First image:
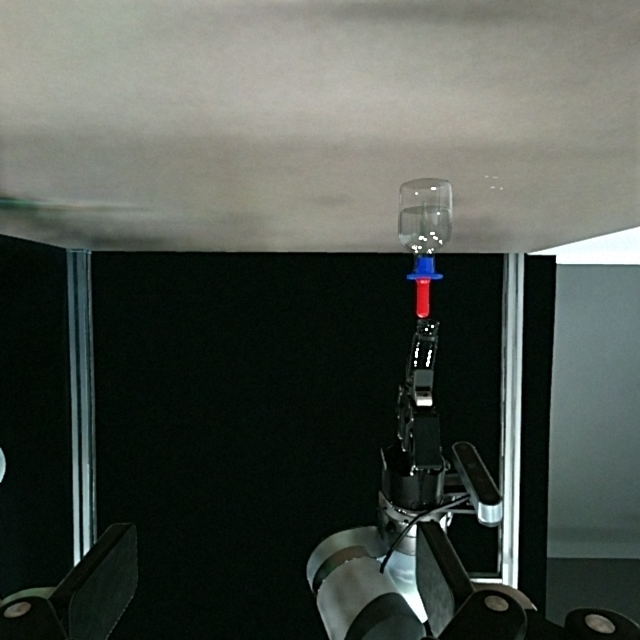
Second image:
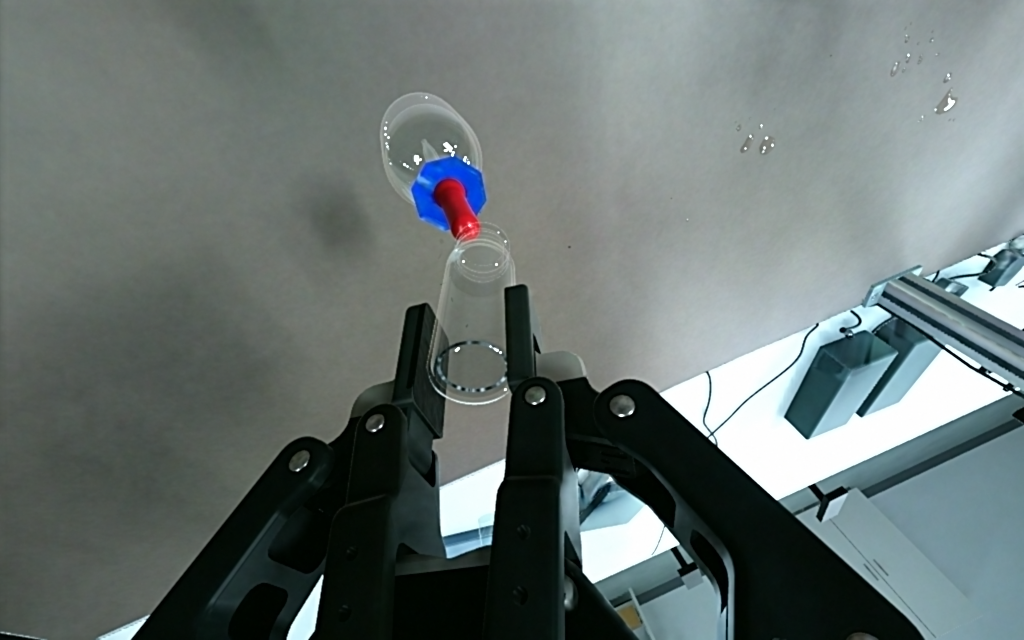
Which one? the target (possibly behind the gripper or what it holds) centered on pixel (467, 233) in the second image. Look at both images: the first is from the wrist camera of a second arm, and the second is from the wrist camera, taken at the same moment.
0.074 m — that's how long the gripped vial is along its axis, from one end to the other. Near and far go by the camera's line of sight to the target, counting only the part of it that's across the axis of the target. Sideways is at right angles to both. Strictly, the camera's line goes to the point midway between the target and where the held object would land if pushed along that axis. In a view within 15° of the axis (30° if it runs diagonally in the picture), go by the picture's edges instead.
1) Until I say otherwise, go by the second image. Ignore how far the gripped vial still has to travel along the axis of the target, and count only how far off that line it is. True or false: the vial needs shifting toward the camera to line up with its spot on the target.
True
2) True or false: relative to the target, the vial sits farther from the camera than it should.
True
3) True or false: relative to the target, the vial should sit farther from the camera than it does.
False
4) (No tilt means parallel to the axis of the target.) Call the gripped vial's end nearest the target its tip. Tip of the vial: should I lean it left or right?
Left.
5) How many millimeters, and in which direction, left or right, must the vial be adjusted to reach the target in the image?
3.1 mm, left
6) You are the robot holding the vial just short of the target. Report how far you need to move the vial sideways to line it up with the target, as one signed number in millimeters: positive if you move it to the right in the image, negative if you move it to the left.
-3.1 mm
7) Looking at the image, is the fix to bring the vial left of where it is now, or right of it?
The fix is to bring it left.
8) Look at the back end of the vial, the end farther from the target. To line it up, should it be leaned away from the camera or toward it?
Away
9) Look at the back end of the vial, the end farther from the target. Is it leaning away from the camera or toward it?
Toward it
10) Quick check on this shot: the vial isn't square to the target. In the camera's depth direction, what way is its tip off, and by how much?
Away from the camera, 5.9°
